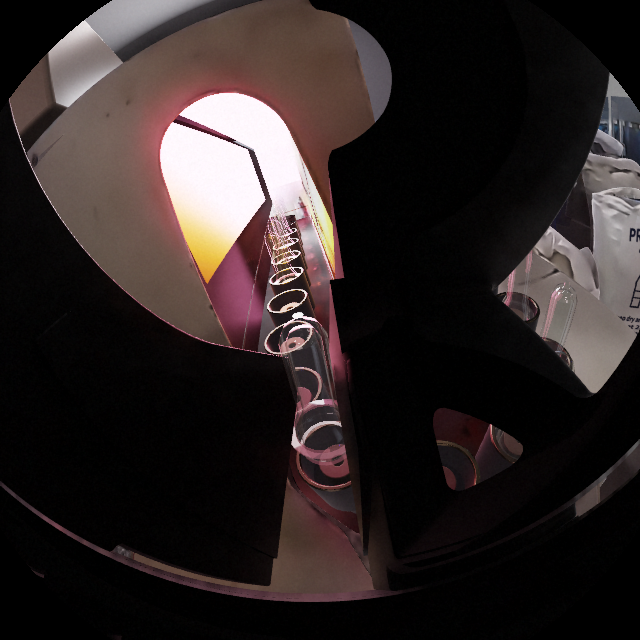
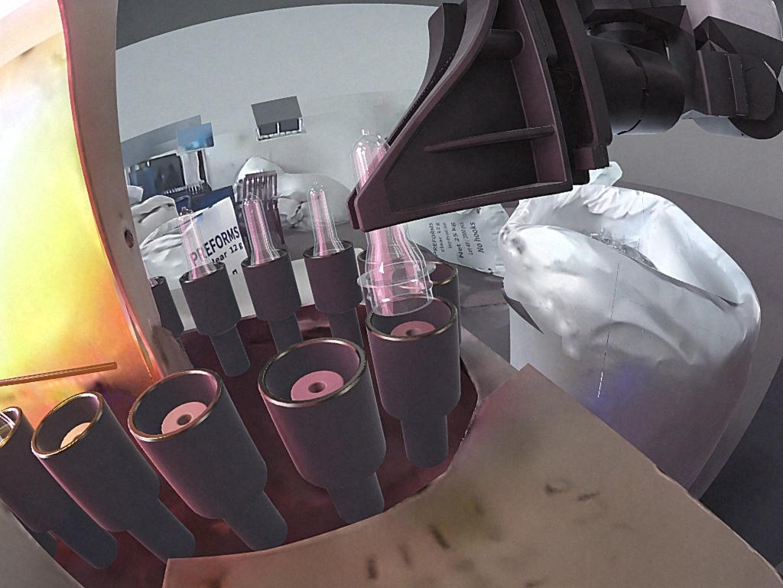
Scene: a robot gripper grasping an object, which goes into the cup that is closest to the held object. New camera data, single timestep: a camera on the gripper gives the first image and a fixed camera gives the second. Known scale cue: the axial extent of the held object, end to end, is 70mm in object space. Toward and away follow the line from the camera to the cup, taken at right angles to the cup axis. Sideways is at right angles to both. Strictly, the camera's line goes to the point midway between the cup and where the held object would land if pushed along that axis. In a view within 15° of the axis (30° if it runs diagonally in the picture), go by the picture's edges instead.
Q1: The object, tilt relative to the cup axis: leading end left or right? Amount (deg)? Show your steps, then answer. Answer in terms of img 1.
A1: Leading end at (327, 442)
50 mm back along its center line: (308, 365)
If it were straight, that would be at (289, 372)
The difference has a component of 19.9 px right
At about 2.97 px/mm, that's 19.9 / 2.97 = 6.7 mm
Its tail end leans asin(6.7 / 50) = 8° that way, so its leading end points left
=> 8 degrees left

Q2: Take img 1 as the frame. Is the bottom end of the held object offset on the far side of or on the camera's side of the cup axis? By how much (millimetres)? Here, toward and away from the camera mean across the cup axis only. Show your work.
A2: Img 1: leading end at (327, 442), cup at (333, 453)
Img 2: leading end at (402, 303), cup at (410, 313)
Let g be the gap along the axis, d the offset away from img 1's camera, and s the offset to the right in img 1
s ≈ 0.1 mm
In img 1 it looks 6.3 mm out along the axis: 0.48 g + 0.88 d = 6.3
In img 2 it looks 4.6 mm out along the axis: 0.88 g - 0.3 d + 0.36 s = 4.6
Solving: g = 6.4 mm, d = 3.7 mm
=> 3.7 mm to the far side

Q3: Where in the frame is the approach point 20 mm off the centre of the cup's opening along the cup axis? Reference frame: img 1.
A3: (322, 433)

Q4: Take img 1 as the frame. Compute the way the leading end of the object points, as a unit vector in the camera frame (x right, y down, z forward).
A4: [0.14, 0.83, 0.53]

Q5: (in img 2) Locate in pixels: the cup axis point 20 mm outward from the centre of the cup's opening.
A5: (405, 269)

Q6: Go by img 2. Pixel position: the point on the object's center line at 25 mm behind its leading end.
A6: (389, 243)

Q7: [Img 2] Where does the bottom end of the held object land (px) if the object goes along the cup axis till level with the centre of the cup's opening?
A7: (404, 317)

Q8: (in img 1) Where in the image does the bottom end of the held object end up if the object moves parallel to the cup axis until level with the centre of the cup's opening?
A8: (330, 447)

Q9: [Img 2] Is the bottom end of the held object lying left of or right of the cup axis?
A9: left

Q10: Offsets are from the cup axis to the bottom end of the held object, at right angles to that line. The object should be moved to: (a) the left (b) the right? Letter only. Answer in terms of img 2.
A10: b

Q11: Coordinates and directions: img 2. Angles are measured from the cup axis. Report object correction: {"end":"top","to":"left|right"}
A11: {"end":"top","to":"right"}

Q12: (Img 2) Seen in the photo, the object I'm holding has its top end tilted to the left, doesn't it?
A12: Yes
